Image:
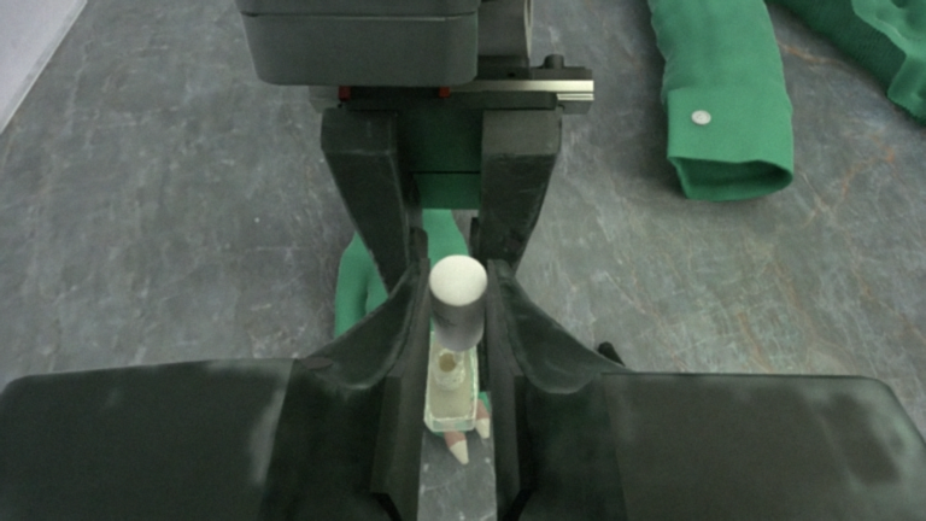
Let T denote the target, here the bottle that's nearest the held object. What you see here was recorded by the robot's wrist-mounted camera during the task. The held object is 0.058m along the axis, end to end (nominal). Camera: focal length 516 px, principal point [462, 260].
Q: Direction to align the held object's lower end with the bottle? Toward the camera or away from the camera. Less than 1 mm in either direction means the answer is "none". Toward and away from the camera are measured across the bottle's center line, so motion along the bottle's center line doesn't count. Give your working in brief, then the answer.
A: Bottom at [458, 360], bottle at [447, 362]
Gap along the axis ≈ 2.1 mm
Pushed straight in, it lands at [459, 362]
Its miss has a component of 1.3 px toward the camera
Scale that way ≈ 2.69 px/mm
Offset = 1.3 / 2.69 = 0.5 mm
=> none
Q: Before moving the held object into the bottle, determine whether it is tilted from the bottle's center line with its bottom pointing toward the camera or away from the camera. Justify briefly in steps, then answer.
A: If it were straight, the held object would be seen about 18° from end-on
It's seen about 21° from end-on
Its tail end leans 21 - 18 = 3° away from the camera, so its bottom points toward the camera
=> toward
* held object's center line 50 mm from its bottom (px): [458, 293]
